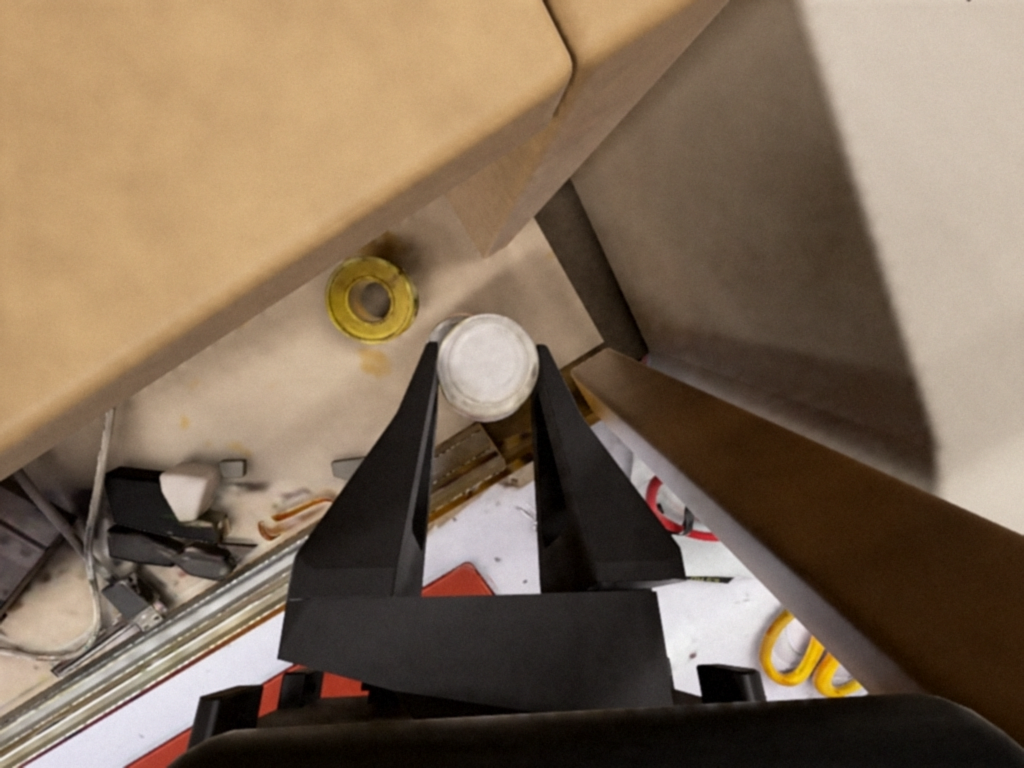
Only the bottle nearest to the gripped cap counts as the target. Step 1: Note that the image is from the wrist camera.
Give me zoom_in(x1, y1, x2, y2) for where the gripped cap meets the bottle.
zoom_in(400, 220, 600, 420)
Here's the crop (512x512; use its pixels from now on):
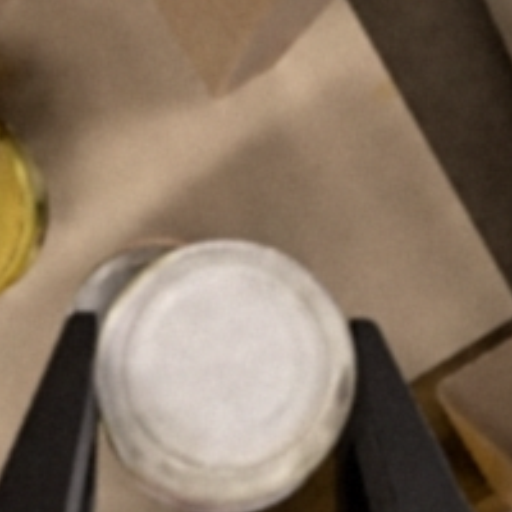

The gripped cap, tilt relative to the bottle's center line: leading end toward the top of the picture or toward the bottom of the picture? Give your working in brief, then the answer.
Leading end at [221, 391]
10 mm back along its center line: [225, 373]
If it were straight, that would be at [223, 406]
The difference has a component of 31.7 px toward the top of the picture
At about 8.17 px/mm, that's 31.7 / 8.17 = 3.9 mm
Its tail end leans asin(3.9 / 10) = 23° that way, so its leading end points toward the bottom of the picture
Answer: Down

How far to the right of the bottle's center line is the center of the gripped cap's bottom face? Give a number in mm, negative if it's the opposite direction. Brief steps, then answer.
Leading end at [221, 391], bottle at [157, 353]
Gap along the axis ≈ 8.2 mm
Pushed straight on, it lands at [219, 379]
Its miss has a component of 60.6 px to the right
Scale that way ≈ 7.43 px/mm
Offset = 60.6 / 7.43 = 8.2 mm
Answer: 8.2

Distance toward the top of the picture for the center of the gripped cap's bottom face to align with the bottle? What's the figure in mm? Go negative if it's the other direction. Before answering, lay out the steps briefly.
Leading end at [221, 391], bottle at [157, 353]
Gap along the axis ≈ 8.2 mm
Pushed straight on, it lands at [219, 379]
Its miss has a component of 27.3 px toward the bottom of the picture
Scale that way ≈ 7.31 px/mm
Offset = 27.3 / 7.31 = 3.7 mm
Answer: 3.7

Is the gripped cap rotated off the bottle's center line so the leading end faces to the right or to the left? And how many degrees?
Left, 1°

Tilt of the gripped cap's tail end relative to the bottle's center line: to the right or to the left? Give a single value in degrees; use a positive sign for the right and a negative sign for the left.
1
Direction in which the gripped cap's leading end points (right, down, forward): [-0.11, 0.18, 0.98]
